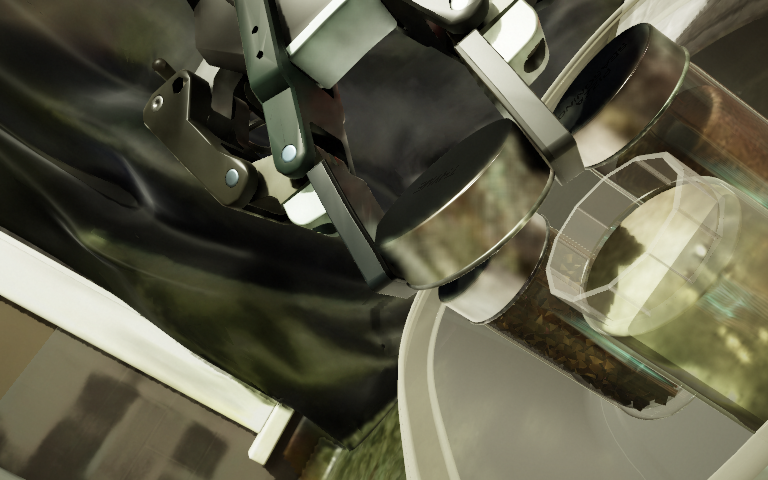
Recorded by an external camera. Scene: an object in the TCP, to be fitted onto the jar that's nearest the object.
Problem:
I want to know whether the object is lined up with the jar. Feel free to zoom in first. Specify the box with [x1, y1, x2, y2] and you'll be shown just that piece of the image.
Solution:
[368, 20, 768, 420]
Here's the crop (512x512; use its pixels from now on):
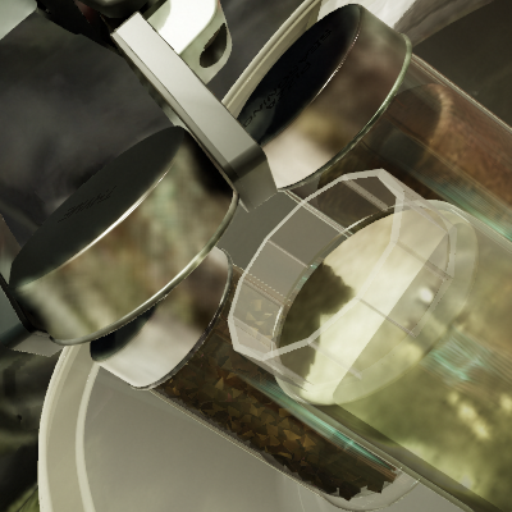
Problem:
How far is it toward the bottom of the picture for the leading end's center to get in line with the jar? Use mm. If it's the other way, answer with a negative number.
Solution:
-15.6
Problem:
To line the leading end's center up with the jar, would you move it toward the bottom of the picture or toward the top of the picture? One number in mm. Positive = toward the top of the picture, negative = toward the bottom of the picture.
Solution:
15.6
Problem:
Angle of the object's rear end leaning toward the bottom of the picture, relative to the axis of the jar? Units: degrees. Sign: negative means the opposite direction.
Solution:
-15
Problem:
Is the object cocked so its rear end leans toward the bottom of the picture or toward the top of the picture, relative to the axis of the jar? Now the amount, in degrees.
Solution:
15° up
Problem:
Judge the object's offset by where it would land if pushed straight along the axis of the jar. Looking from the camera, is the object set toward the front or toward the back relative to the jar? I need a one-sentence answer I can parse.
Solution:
It is set toward the back.
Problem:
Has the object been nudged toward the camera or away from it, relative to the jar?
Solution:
Away from it
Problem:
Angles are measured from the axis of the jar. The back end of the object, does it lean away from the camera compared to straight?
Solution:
No
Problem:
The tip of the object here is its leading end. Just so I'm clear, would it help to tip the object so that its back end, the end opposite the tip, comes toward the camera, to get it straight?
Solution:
No
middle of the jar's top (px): (304, 263)
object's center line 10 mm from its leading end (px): (103, 221)
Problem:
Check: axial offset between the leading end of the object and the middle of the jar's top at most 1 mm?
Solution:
no
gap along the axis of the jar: 20.7 mm
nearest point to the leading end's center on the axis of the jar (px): (206, 197)
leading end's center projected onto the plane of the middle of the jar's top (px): (224, 316)
